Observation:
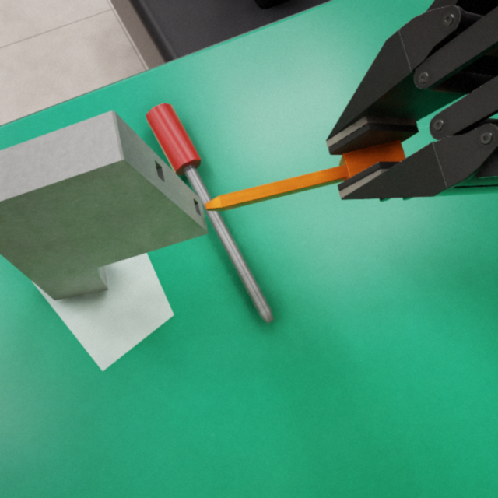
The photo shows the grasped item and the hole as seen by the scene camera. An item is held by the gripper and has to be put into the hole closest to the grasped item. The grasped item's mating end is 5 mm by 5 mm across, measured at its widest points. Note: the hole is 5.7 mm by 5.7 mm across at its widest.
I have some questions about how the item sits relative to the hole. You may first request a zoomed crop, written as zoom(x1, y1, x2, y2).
zoom(170, 160, 270, 260)
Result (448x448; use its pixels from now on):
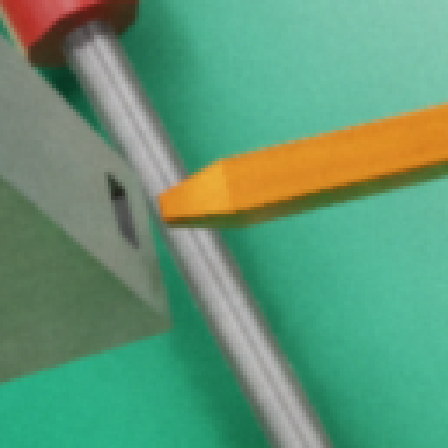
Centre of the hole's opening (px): (122, 211)
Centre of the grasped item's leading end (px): (161, 211)
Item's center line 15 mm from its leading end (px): (332, 168)
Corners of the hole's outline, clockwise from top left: (104, 169), (126, 190), (140, 252), (119, 232)
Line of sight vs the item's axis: 86 degrees
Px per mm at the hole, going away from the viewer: 2.6
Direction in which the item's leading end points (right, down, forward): [-0.97, 0.24, 0.01]
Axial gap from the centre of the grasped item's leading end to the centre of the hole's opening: 2.8 mm
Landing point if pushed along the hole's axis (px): (130, 221)
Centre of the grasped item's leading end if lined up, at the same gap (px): (153, 201)

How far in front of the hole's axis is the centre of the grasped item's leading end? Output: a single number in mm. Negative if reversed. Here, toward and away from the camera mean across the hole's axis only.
-1.8

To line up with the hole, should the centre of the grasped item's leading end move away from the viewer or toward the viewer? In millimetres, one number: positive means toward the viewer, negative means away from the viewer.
1.8

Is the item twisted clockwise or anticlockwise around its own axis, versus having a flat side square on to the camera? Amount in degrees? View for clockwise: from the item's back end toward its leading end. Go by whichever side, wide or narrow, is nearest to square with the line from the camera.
Unclear from this view: probably between 29 degrees clockwise and 1 degree clockwise. A closer look or another angle would help.

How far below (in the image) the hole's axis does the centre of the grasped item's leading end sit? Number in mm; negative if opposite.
1.0

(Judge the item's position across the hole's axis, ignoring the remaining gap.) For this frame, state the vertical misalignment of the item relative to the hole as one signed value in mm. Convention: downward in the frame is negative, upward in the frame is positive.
-1.0 mm

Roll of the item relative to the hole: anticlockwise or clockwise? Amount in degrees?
Unclear from this view: probably between 17 degrees clockwise and 11 degrees anticlockwise. I'd look again from closer, or from another side.

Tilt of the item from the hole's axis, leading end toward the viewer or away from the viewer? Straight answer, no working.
Toward

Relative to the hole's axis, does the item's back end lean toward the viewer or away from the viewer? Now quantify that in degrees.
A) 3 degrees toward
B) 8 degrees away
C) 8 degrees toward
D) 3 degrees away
B

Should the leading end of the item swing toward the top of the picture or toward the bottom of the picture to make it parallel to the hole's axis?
Down
